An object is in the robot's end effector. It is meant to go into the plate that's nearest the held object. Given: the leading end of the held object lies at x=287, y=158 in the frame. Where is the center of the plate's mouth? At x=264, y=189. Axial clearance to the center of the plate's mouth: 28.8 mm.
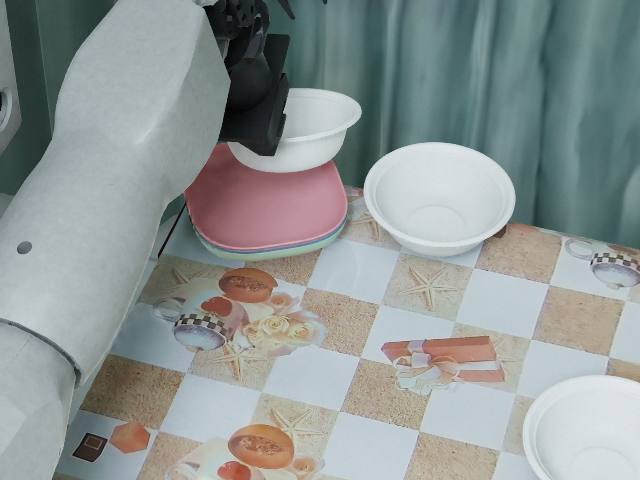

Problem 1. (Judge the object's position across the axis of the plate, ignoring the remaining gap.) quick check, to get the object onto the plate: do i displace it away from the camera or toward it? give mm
toward the camera, 11.0 mm
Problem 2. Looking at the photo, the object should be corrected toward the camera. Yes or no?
Yes
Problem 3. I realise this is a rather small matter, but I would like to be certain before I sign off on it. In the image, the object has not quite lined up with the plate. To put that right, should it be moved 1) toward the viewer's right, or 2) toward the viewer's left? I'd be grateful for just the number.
2
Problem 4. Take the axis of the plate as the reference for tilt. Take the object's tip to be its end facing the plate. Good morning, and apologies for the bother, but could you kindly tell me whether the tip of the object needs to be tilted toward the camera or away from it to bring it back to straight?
Away
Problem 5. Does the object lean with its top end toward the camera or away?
away
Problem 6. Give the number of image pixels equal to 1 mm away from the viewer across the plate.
0.7
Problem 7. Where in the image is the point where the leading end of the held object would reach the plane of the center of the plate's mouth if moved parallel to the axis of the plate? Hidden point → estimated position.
x=286, y=181
